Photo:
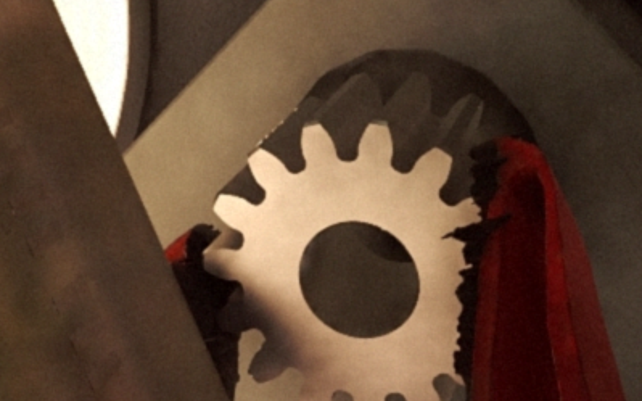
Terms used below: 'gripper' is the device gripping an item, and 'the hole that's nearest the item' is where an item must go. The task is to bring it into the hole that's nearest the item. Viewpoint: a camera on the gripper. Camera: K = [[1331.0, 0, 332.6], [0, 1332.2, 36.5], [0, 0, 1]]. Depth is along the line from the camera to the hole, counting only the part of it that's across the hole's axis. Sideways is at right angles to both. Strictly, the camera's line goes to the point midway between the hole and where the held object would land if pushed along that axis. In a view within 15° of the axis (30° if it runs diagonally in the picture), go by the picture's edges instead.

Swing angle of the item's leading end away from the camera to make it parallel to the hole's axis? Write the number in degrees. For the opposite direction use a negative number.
-2
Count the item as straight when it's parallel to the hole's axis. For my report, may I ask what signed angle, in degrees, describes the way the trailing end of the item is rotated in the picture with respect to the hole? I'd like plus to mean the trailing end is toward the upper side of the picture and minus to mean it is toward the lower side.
-10°
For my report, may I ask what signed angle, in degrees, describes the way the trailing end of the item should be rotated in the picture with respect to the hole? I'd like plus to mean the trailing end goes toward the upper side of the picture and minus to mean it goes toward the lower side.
+10°
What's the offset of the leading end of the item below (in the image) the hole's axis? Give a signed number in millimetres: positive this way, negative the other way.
2.0
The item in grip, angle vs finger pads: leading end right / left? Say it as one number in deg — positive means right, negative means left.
0
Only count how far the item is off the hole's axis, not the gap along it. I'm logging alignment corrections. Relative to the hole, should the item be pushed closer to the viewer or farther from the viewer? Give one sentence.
It should be pushed farther from the viewer.
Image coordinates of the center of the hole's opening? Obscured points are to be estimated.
(406, 192)
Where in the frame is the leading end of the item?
(400, 212)
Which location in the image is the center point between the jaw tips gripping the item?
(373, 217)
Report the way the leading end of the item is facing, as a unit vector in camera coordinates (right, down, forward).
[0.26, -0.21, 0.94]
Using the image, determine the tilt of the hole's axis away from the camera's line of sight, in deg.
23
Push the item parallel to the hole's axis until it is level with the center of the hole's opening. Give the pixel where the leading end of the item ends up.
(418, 201)
